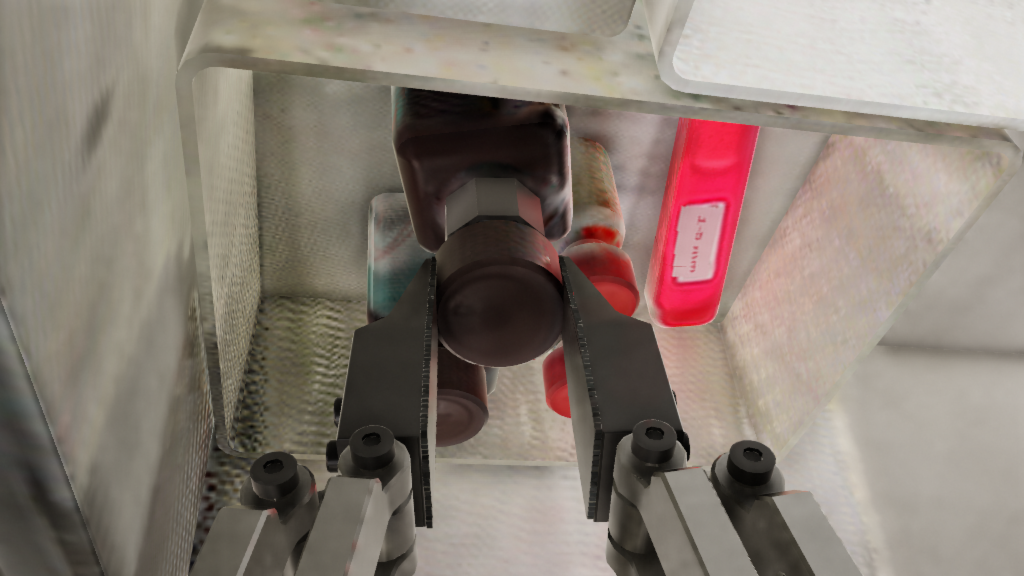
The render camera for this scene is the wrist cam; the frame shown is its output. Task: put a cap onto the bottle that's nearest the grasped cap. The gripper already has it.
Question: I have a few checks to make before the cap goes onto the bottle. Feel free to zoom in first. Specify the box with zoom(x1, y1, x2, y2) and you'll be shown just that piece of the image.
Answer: zoom(330, 150, 570, 390)
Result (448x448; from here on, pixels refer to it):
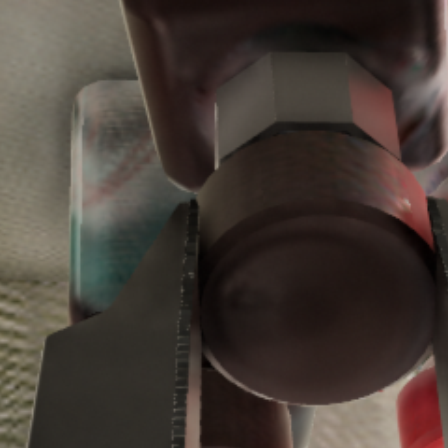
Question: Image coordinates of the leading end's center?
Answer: (310, 232)
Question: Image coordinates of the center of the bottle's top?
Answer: (308, 187)
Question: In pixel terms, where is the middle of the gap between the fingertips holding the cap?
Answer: (312, 215)
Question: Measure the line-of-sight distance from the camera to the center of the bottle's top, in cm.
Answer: 19.1 cm
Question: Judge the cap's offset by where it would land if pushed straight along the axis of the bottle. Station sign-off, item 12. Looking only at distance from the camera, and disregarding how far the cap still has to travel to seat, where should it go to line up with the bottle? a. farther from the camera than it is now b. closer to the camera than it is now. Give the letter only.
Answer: a
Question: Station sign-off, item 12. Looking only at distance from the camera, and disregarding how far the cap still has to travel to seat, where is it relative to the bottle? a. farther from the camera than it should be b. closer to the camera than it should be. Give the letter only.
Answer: b
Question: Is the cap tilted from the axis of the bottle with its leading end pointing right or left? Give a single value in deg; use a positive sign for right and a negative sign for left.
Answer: 0
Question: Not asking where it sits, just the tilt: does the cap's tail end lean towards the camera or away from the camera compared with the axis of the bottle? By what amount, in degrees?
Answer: Towards, 14 degrees
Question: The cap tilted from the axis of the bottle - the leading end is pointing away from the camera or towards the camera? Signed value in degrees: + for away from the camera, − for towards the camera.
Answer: 14
